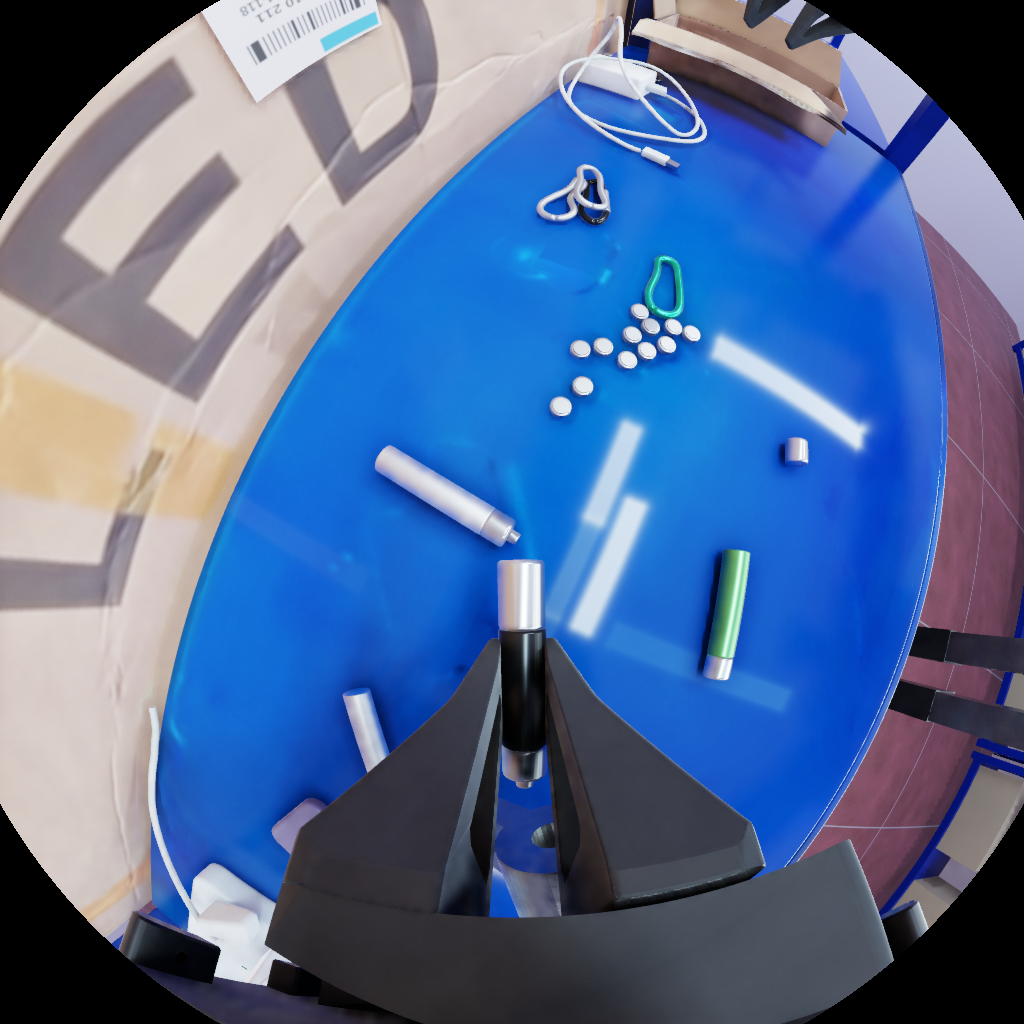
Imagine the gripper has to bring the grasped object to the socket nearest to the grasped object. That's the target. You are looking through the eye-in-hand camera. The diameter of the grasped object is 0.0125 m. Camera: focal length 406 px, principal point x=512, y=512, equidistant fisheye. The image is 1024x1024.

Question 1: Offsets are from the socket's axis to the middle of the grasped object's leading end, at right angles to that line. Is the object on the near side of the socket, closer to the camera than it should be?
Yes
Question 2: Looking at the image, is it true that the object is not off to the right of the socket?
Yes
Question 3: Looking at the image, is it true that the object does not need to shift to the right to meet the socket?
No
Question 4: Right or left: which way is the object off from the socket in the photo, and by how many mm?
Left, 4.1 mm
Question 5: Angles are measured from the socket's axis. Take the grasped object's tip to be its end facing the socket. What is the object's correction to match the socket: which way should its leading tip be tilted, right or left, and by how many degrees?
Right, 11.7 degrees
